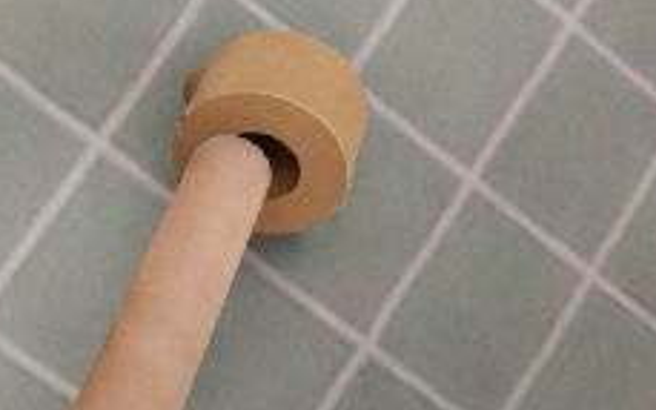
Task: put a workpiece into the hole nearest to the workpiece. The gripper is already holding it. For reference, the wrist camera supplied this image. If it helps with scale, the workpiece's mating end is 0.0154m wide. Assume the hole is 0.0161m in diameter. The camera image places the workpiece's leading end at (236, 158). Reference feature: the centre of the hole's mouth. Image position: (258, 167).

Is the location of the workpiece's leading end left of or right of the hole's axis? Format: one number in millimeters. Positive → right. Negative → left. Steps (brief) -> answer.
Leading end at (236, 158), hole at (258, 167)
Gap along the axis ≈ 0.6 mm
Pushed straight in, it lands at (236, 157)
Its miss has a component of 23.5 px left
Scale that way ≈ 5.3 px/mm
Offset = 23.5 / 5.3 = 4.4 mm
Answer: -4.4
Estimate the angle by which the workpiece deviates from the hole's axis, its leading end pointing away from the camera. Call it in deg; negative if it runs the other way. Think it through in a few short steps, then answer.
Leading end at (236, 158)
50 mm back along its center line: (151, 355)
If it were straight, that would be at (155, 352)
The difference has a component of 3.7 px away from the camera
At about 3.88 px/mm, that's 3.7 / 3.88 = 1.0 mm
Its tail end leans asin(1.0 / 50) = 1° that way, so its leading end points toward the camera
Answer: -1
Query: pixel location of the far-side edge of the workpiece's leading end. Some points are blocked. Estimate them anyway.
(226, 182)
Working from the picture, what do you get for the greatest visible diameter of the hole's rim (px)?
86
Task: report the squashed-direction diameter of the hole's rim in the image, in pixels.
65
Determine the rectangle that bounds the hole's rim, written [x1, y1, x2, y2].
[216, 132, 300, 199]
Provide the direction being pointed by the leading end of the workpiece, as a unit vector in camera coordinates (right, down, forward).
[0.35, -0.68, 0.65]
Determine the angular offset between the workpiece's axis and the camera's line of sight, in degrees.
42
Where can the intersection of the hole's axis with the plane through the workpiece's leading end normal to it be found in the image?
(257, 168)
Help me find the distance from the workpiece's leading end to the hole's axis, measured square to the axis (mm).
4.5
